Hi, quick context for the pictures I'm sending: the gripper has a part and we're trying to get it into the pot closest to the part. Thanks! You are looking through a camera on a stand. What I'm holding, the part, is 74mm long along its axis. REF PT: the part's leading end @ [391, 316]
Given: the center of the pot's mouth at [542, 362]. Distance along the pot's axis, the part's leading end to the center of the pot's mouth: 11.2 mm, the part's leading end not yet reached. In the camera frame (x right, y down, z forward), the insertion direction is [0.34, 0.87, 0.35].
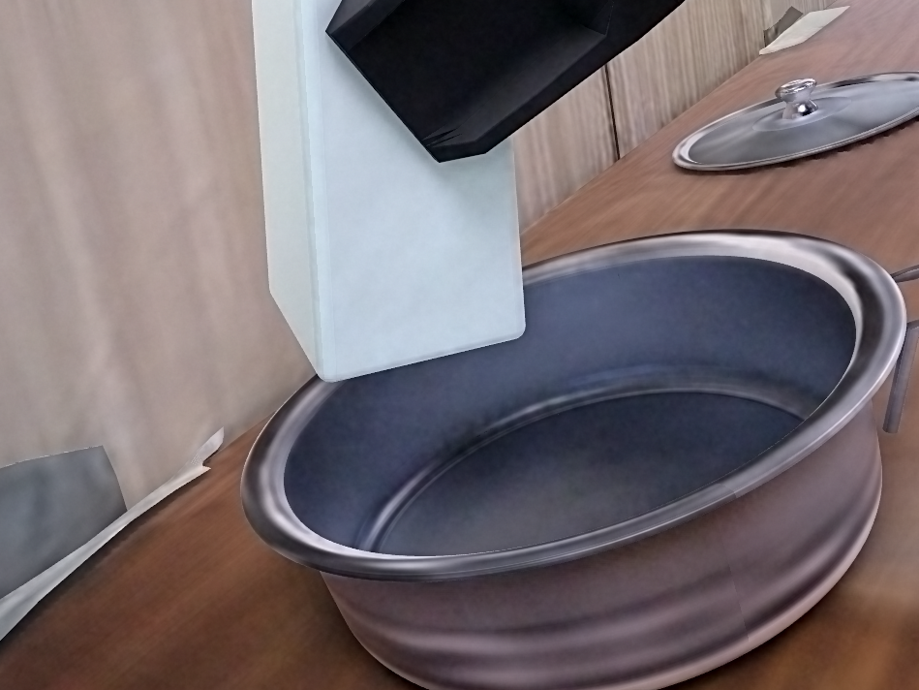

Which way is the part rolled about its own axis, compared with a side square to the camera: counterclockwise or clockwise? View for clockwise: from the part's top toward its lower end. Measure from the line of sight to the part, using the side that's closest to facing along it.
counterclockwise
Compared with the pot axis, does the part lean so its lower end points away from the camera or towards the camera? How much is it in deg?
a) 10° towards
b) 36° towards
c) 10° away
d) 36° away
c
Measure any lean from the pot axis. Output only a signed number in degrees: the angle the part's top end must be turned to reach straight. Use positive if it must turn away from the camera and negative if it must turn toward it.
10
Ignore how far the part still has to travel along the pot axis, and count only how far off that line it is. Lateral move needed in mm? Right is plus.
20 mm
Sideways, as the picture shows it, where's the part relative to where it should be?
Too far left
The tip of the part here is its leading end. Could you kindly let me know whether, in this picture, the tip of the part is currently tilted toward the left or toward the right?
The tip is tilted toward the left.
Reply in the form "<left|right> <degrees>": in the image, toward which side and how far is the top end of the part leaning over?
right 17
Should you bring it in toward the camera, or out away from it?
In toward the camera
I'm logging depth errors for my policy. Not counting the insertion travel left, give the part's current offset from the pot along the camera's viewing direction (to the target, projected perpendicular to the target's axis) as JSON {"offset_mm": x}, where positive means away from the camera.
{"offset_mm": 13}
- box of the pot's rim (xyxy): [263, 236, 873, 555]
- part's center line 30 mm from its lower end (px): [380, 139]
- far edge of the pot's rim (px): [496, 280]
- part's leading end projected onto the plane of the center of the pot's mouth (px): [414, 375]
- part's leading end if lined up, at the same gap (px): [520, 297]
